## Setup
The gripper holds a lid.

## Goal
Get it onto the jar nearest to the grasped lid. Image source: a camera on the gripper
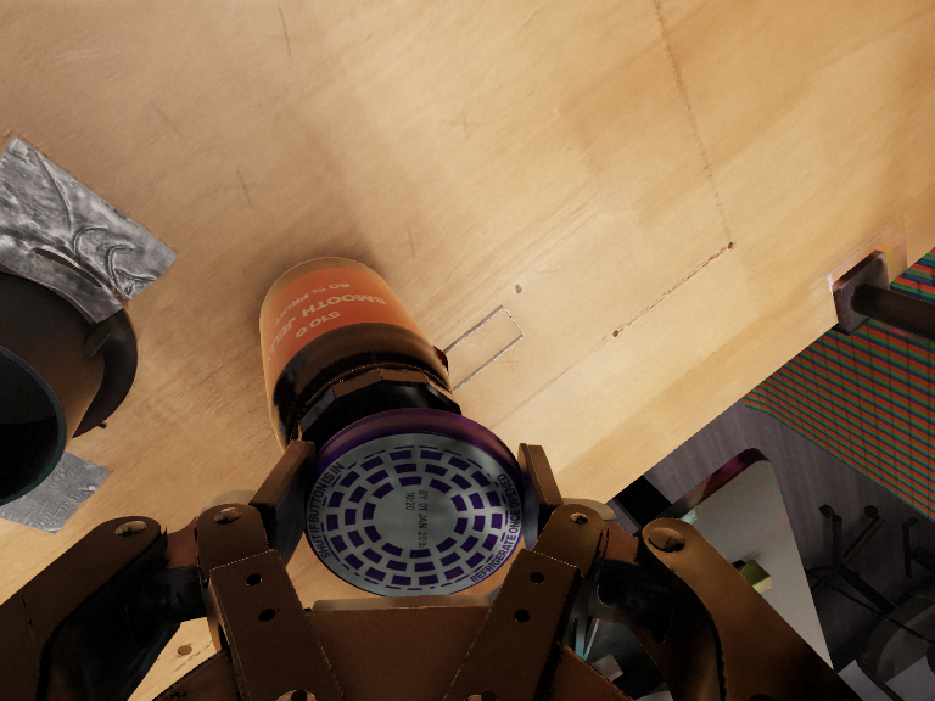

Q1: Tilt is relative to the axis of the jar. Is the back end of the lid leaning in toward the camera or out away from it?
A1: toward
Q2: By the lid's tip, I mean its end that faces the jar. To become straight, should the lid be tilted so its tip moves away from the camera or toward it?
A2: It should be tilted so its tip moves toward the camera.
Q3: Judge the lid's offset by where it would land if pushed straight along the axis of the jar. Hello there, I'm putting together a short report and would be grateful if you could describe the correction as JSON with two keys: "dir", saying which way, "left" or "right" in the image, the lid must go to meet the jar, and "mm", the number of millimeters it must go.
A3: {"dir": "left", "mm": 3}
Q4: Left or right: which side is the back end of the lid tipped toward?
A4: Left
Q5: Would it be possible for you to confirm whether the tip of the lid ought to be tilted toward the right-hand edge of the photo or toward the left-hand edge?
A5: It ought to be tilted toward the left-hand edge.
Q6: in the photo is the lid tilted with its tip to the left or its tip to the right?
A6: right
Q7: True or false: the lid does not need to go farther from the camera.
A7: True
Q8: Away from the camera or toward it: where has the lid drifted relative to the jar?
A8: Away from it
